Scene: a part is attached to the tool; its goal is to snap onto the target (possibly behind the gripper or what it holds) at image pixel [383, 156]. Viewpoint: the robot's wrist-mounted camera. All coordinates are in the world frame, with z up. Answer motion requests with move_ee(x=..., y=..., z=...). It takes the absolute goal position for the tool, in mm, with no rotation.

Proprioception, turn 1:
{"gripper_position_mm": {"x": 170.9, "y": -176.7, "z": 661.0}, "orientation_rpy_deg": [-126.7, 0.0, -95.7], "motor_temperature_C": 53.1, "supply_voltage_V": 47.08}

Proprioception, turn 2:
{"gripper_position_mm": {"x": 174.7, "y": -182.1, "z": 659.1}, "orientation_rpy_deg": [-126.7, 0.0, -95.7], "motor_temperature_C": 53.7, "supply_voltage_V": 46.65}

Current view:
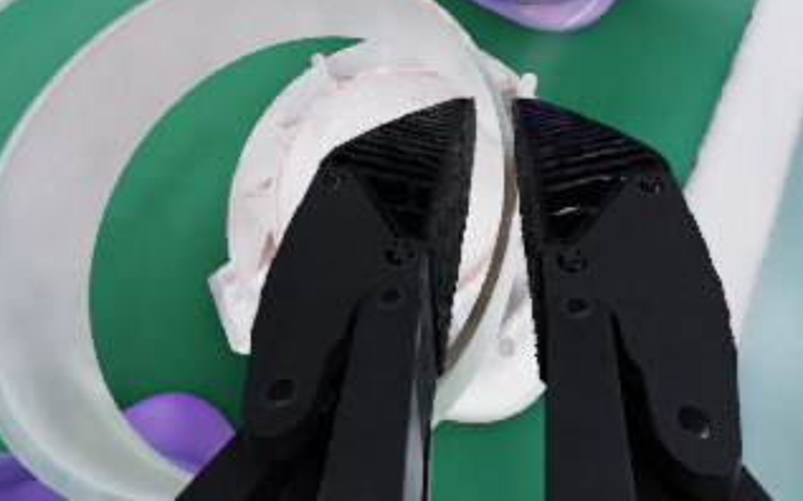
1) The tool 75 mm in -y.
move_ee(x=174.7, y=-257.1, z=659.1)
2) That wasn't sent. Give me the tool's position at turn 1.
{"x": 170.9, "y": -176.7, "z": 661.0}
